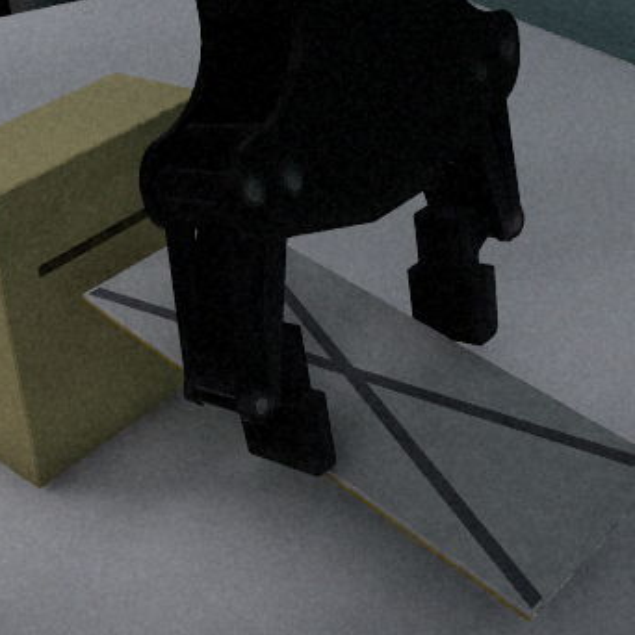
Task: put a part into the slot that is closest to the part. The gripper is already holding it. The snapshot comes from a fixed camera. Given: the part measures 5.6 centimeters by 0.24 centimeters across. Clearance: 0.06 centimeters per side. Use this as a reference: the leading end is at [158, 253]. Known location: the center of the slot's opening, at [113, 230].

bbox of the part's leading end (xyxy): [82, 210, 227, 300]
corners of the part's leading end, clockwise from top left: [82, 293], [227, 210], [226, 217], [82, 300]
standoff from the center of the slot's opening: 17 mm
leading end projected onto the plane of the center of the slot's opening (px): [114, 236]

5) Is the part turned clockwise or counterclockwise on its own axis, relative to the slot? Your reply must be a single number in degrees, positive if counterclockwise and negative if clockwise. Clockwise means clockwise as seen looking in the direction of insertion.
0

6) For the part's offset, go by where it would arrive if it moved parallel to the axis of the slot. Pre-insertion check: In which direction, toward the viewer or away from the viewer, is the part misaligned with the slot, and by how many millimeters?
Away from the viewer, 1 mm

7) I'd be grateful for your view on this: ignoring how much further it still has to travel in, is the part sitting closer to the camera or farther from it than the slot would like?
farther

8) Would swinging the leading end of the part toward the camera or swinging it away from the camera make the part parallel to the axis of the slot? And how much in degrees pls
away, 6 degrees

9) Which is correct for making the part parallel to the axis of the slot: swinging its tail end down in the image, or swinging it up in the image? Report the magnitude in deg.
up, 10 degrees

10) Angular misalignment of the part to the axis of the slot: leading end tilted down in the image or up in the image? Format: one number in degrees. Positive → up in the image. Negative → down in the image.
10
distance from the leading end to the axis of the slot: 2 mm
